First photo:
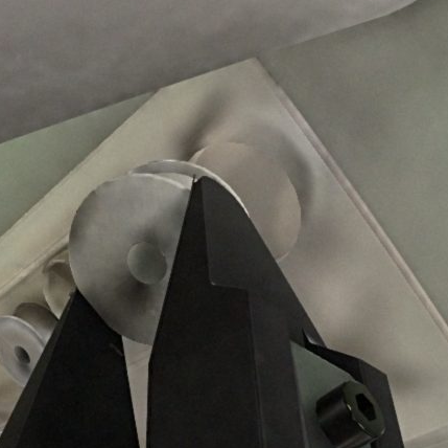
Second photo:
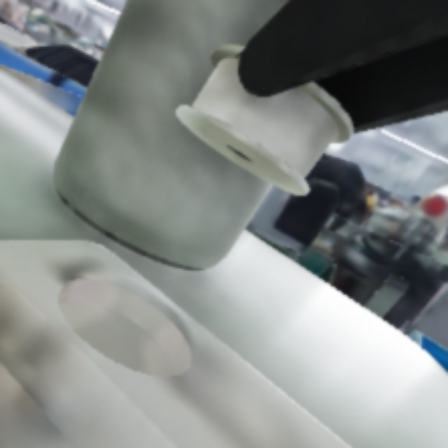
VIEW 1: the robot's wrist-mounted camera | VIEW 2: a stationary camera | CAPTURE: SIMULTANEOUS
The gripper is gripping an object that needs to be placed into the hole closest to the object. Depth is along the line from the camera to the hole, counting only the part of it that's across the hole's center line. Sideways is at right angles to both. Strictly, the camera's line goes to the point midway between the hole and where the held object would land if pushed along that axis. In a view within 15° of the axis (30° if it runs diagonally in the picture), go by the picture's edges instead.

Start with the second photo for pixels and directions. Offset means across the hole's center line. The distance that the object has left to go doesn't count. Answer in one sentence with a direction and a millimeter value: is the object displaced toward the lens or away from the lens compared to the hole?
It is displaced 9.8 mm away from the lens.
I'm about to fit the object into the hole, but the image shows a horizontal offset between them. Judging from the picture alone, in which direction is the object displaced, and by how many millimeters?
Right, 1.4 mm.
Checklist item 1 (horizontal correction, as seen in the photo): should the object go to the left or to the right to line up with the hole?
Left
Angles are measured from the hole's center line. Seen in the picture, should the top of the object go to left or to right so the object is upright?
left
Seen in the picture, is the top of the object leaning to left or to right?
right
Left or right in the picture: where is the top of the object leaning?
Right
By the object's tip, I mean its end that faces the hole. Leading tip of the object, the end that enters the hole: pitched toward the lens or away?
Toward the lens
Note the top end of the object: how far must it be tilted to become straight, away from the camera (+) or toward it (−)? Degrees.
-9°
